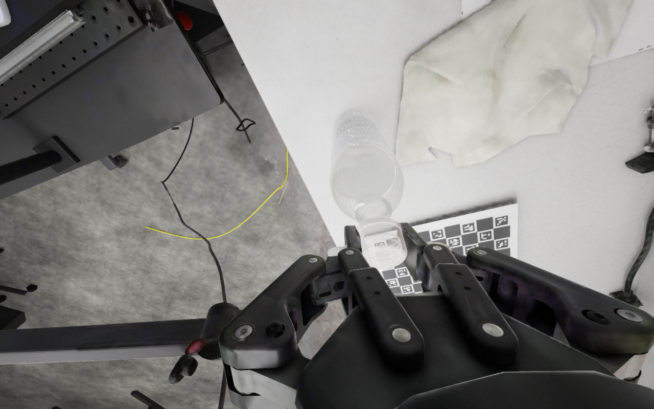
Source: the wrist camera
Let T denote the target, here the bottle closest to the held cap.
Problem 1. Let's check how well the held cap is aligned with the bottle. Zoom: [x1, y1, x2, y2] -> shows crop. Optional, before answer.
[310, 140, 450, 280]
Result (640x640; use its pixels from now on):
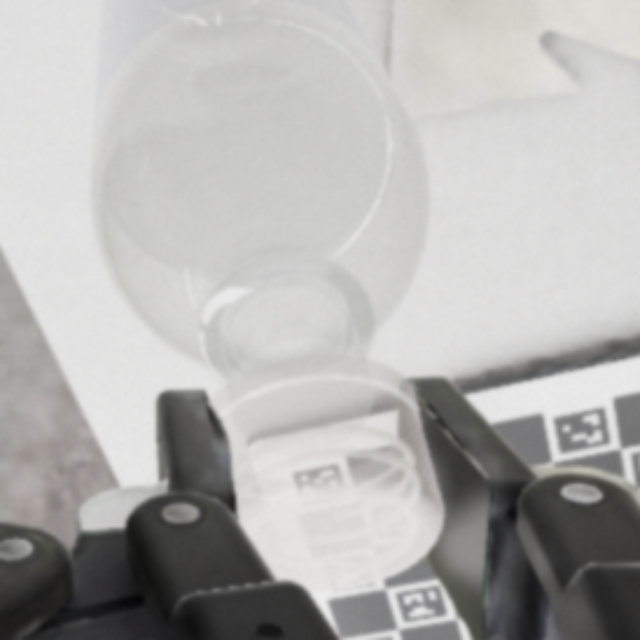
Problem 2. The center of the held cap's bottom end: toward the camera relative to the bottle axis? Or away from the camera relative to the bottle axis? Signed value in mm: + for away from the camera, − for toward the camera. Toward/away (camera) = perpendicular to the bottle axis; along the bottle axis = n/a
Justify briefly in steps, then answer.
Leading end at (306,421), bottle at (287,336)
Gap along the axis ≈ 38.9 mm
Pushed straight on, it lands at (276,285)
Its miss has a component of 52.6 px toward the camera
Scale that way ≈ 4.88 px/mm
Offset = 52.6 / 4.88 = 10.8 mm
Answer: -10.8
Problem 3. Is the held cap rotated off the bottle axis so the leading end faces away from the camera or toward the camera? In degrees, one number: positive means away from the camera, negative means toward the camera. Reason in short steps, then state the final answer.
If it were straight, the held cap would be seen about 37° from end-on
It's seen about 56° from end-on
Its rear end leans 56 - 37 = 19° away from the camera, so its leading end points toward the camera
Answer: -19
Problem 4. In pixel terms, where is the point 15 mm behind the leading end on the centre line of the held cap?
(324,513)
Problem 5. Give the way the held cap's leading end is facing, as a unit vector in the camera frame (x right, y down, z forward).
[-0.03, -0.75, 0.66]
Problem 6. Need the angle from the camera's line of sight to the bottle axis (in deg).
33 deg
